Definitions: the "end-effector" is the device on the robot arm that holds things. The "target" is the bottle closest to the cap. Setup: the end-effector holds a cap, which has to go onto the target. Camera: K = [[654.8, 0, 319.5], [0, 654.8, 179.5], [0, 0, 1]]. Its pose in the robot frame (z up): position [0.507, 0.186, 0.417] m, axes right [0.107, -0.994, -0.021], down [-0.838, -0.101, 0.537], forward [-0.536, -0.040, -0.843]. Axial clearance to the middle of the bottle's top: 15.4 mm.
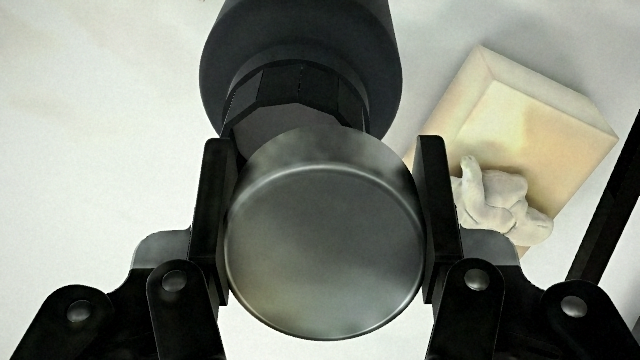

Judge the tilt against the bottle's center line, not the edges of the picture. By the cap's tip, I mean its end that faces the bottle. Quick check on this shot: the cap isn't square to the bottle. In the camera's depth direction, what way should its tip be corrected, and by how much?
Toward the camera, 8°

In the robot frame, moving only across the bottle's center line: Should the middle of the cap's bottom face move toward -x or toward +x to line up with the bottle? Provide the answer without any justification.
+x

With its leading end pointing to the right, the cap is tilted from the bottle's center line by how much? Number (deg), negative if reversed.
1

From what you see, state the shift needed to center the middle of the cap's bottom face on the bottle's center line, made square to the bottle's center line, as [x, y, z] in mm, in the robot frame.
[3.6, 10.5, 0.0]

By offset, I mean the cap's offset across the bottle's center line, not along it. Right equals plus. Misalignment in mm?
10.3 mm

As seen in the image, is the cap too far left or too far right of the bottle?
Too far right

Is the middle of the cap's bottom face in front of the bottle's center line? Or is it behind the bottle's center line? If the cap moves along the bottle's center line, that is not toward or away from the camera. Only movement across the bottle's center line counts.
behind

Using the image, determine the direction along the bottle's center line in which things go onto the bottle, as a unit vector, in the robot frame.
[0.00, 0.00, -1.00]
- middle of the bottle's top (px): (290, 166)
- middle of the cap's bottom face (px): (325, 212)
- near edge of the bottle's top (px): (294, 96)
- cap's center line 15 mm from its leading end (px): (323, 240)
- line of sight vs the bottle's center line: 32 deg
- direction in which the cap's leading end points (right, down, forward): [0.04, -0.41, 0.91]
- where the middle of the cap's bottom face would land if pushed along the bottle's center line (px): (326, 181)
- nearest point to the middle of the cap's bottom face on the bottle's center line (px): (287, 197)
